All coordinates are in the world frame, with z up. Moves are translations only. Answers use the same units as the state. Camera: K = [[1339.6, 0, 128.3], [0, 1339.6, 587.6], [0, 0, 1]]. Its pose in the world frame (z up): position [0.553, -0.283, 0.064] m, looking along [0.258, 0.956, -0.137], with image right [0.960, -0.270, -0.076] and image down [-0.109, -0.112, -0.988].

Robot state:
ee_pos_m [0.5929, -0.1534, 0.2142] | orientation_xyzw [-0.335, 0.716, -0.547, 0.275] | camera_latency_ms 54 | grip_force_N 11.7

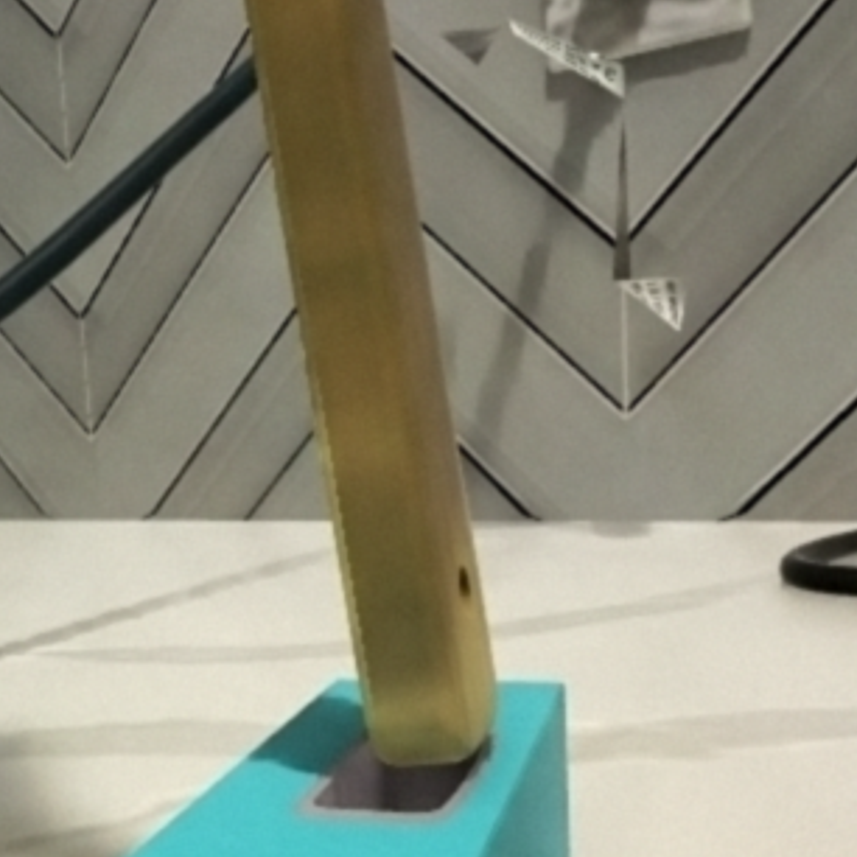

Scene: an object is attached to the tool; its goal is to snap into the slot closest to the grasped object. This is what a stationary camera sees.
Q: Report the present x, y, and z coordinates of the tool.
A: [0.5929, -0.1534, 0.2142]
